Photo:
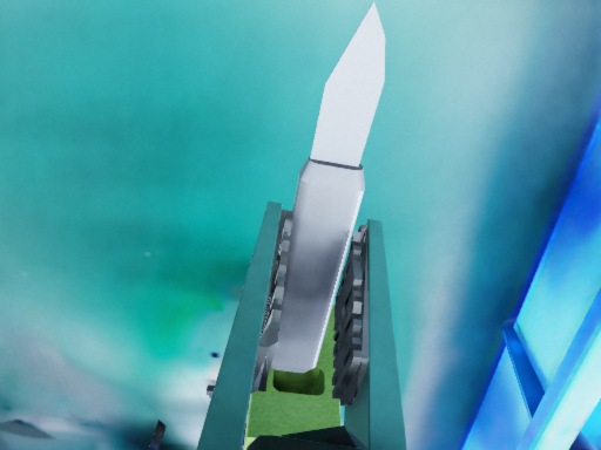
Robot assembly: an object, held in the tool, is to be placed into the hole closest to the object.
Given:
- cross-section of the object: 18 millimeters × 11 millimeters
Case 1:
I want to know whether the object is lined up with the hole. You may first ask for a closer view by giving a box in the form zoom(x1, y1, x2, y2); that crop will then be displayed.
zoom(150, 160, 440, 450)
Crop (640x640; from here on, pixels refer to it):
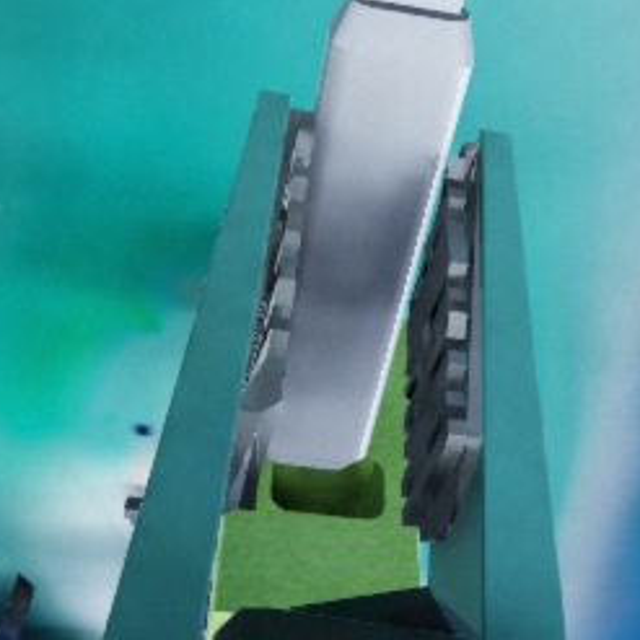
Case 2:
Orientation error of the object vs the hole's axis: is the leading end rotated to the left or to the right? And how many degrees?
left, 1 degree
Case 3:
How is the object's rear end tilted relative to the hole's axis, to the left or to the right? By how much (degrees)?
right, 1 degree
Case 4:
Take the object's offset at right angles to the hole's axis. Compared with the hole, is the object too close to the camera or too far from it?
Too close
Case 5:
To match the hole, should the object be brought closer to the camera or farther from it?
Farther
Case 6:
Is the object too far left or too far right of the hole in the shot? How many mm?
Left, 5.0 mm
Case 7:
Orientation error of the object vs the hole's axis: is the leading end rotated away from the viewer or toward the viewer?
toward
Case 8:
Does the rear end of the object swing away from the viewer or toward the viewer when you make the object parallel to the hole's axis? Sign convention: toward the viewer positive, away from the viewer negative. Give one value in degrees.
4
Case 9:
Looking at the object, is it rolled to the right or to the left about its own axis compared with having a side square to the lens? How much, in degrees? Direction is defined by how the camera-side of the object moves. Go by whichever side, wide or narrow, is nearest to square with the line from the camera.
right, 8 degrees
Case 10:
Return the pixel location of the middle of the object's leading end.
(305, 446)
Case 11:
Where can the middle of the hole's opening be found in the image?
(328, 483)
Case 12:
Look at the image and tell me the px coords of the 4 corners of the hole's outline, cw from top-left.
(273, 447), (384, 459), (385, 522), (268, 508)
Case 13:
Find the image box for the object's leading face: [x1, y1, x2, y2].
[256, 421, 354, 473]
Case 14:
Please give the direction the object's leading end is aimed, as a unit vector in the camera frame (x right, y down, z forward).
[-0.18, 0.85, 0.50]
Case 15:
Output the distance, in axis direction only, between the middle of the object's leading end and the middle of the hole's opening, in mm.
21.5 mm
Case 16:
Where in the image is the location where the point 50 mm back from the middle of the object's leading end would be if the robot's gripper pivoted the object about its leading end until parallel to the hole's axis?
(358, 195)
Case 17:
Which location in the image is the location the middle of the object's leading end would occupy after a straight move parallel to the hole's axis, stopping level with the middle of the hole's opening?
(288, 530)
